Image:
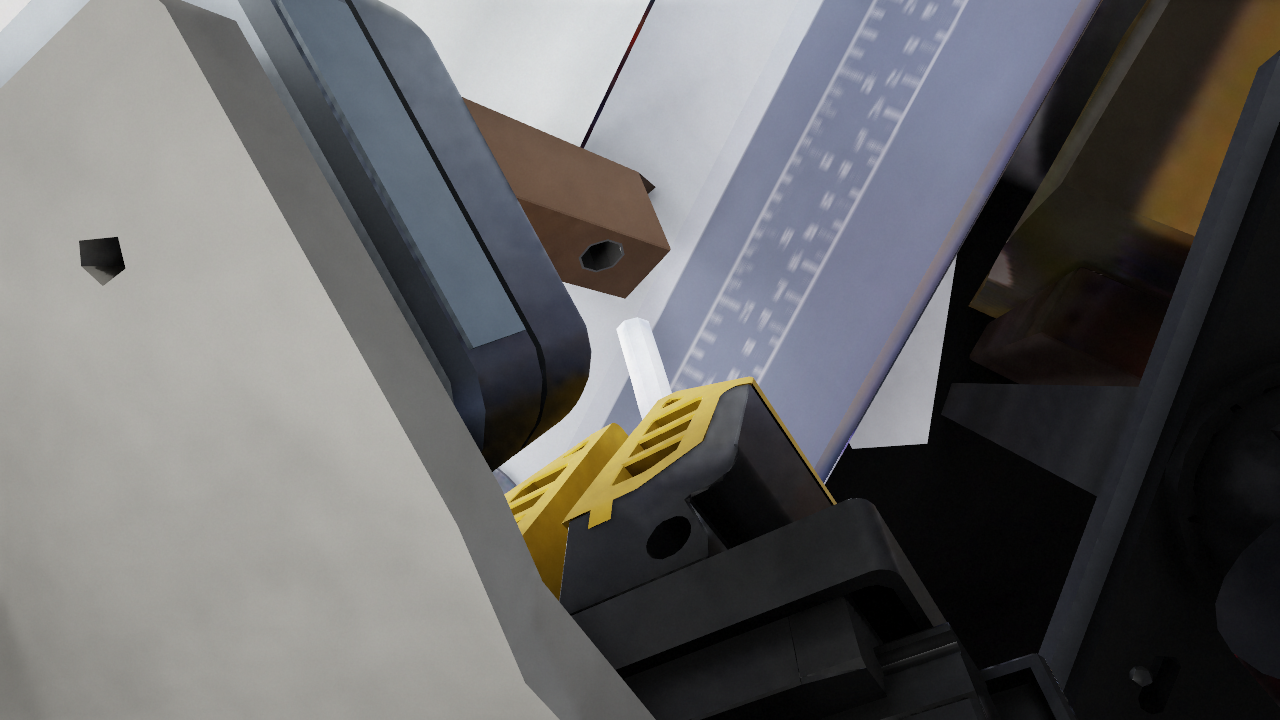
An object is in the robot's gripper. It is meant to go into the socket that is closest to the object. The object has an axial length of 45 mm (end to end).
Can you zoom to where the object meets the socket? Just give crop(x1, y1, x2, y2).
crop(460, 170, 800, 510)
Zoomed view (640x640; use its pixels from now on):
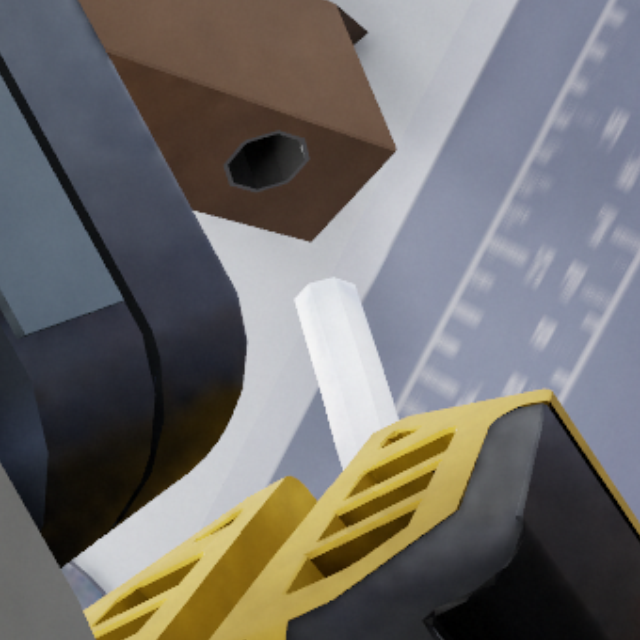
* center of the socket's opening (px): (267, 162)
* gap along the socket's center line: 29 mm
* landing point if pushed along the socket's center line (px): (268, 136)
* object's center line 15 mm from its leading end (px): (350, 391)
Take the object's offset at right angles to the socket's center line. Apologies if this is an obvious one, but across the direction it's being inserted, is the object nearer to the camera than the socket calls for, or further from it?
nearer
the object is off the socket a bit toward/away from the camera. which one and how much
toward, 5 mm
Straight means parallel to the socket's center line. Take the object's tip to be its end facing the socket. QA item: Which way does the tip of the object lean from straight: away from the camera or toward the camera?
The tip leans 5° away from the camera.
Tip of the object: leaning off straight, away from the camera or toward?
Away
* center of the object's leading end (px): (326, 299)
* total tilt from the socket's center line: 7°
